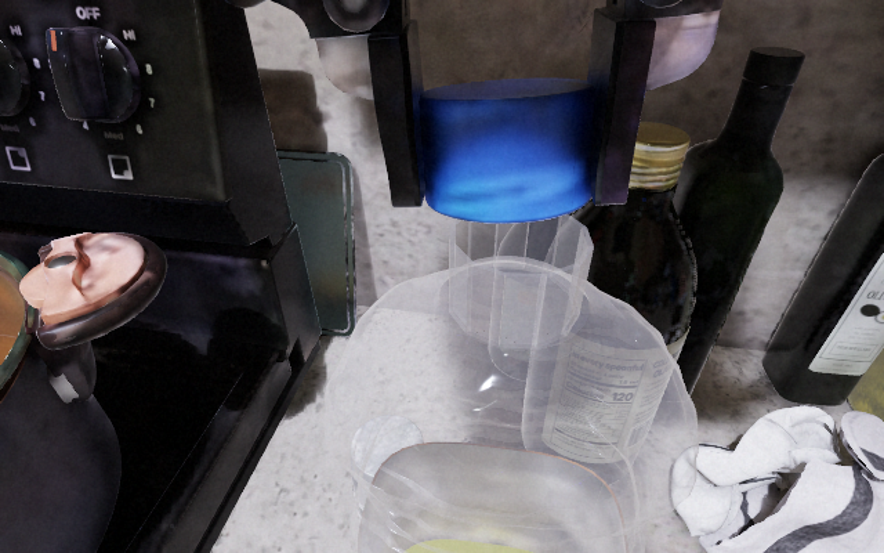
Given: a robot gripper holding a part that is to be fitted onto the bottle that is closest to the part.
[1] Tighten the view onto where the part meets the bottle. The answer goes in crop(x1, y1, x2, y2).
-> crop(350, 70, 620, 340)
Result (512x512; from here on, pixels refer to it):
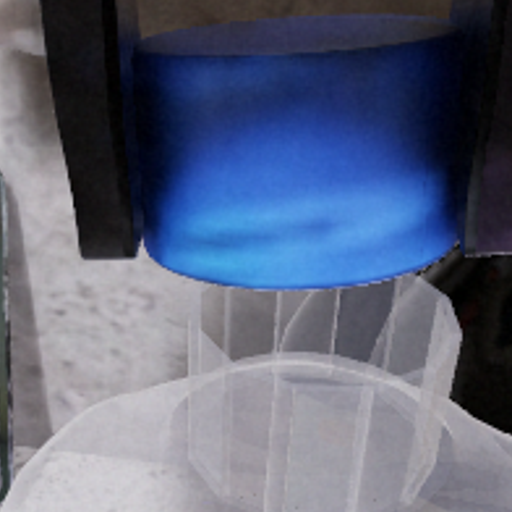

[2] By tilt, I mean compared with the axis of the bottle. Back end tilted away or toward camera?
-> away

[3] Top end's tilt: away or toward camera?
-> away

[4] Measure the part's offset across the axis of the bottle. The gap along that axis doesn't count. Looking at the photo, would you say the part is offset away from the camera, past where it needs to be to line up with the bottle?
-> Yes

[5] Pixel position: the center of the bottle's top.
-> [322, 312]

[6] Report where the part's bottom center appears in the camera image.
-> [297, 238]

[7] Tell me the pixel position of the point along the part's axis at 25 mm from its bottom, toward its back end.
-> [296, 42]

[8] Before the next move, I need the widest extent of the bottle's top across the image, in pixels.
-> 273 px

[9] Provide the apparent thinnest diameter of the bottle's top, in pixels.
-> 143 px

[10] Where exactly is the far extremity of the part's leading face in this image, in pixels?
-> [305, 197]

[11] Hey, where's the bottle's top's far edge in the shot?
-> [326, 248]

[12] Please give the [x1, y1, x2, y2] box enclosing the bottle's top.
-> [188, 249, 460, 393]

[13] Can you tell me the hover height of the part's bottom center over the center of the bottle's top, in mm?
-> 7.3 mm

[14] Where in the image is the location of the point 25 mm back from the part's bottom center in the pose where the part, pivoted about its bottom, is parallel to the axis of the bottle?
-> [313, 49]

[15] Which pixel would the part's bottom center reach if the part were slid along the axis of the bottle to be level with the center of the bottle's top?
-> [294, 285]

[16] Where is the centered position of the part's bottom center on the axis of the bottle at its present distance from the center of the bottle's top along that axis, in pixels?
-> [327, 264]
